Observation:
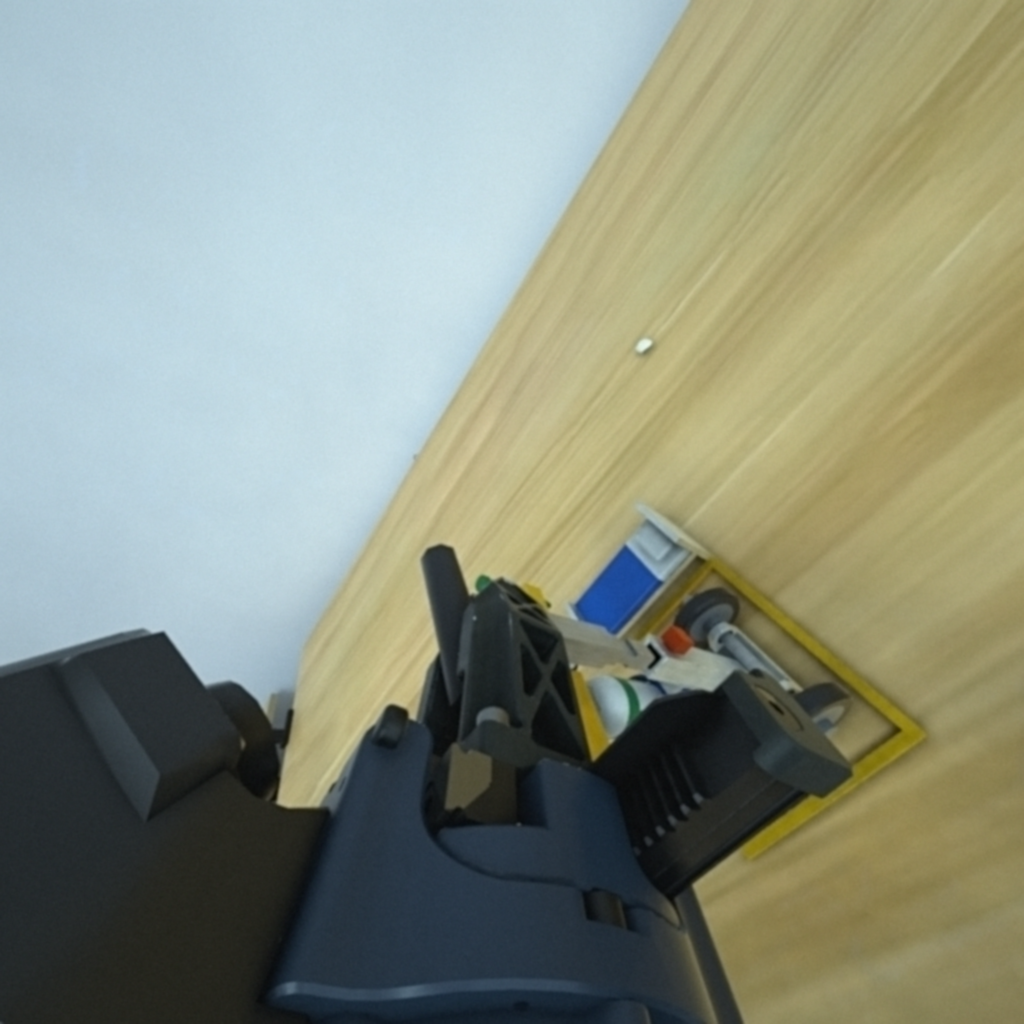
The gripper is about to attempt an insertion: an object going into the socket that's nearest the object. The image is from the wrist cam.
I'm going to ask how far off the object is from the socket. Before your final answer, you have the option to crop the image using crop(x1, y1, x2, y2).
crop(590, 620, 710, 740)
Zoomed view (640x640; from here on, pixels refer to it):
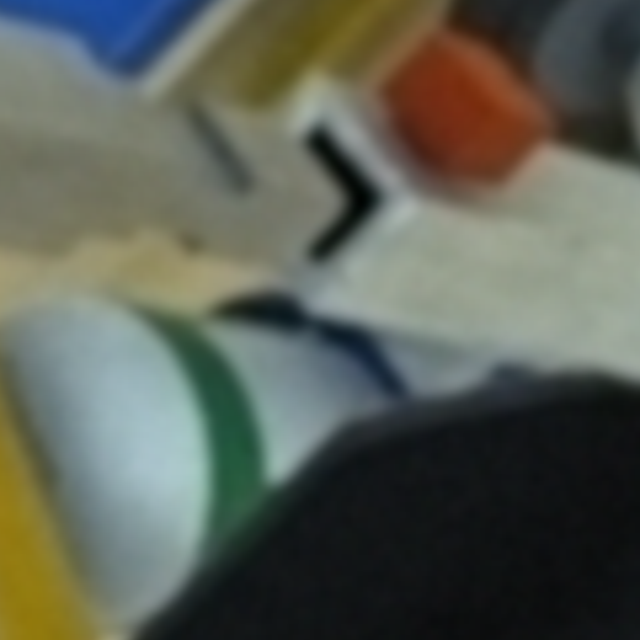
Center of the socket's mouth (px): [311, 190]
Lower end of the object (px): [302, 198]
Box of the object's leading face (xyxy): [251, 136, 356, 262]
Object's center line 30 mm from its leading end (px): [73, 148]
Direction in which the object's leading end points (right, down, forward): [0.78, 0.33, 0.52]
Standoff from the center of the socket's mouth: 13.1 mm
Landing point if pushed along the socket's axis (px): [388, 220]
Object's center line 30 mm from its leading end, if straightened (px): [76, 142]
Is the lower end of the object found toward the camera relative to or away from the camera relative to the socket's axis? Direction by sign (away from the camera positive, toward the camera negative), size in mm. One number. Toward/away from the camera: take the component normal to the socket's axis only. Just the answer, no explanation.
-8.1
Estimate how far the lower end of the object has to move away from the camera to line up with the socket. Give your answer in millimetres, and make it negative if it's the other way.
8.1
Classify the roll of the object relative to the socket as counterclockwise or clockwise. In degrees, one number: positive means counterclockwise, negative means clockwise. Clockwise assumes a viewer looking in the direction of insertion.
0
